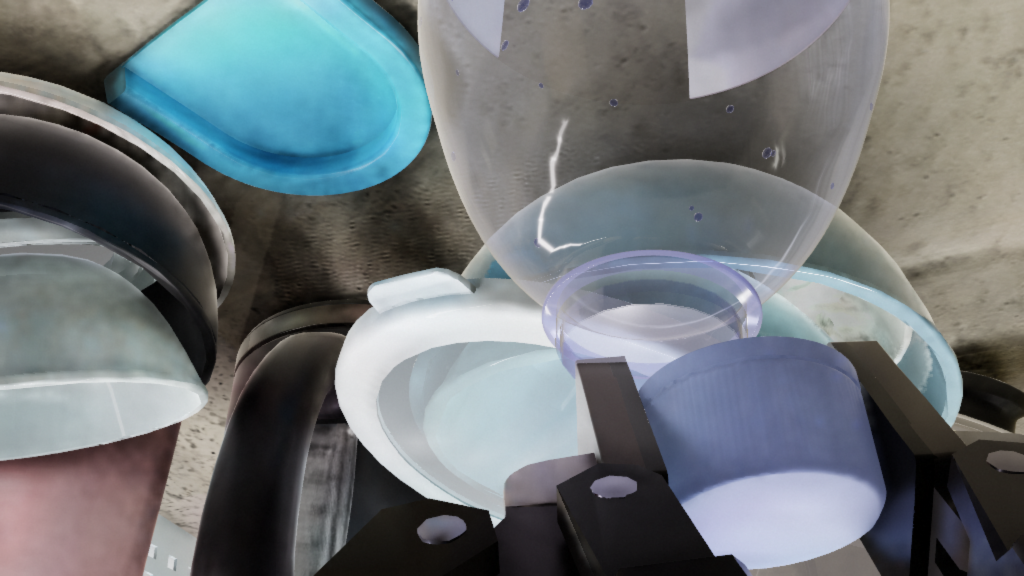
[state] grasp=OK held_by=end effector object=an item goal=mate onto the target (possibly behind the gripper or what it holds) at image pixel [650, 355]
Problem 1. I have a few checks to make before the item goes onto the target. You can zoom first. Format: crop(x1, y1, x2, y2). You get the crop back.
crop(484, 36, 1024, 576)
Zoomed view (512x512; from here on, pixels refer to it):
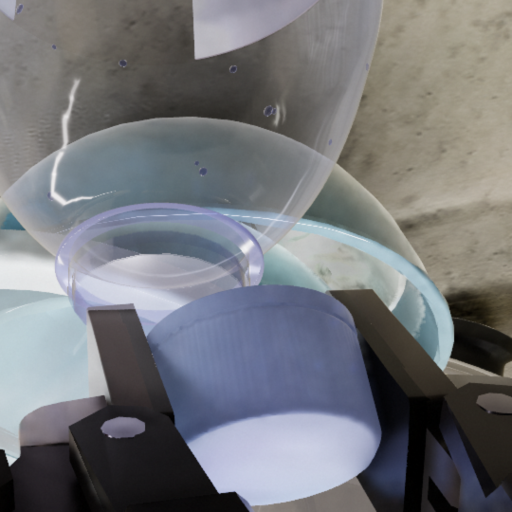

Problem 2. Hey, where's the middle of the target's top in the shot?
[158, 303]

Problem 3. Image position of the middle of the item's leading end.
[246, 343]

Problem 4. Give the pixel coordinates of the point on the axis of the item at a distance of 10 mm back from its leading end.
[259, 406]

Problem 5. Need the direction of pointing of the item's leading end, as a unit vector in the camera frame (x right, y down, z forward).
[-0.06, -0.80, 0.60]

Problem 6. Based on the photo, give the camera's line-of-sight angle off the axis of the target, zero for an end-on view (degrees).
58

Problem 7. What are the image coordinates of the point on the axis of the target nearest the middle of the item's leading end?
[158, 337]

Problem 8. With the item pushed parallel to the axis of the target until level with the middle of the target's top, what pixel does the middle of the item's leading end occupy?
[243, 309]

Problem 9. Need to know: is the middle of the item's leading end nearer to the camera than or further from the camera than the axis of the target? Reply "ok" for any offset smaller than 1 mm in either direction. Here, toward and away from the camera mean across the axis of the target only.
further

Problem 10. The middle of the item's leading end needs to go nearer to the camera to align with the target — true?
yes

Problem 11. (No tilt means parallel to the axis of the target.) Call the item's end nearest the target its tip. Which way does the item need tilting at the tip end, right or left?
Right

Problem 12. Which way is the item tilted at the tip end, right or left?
Left
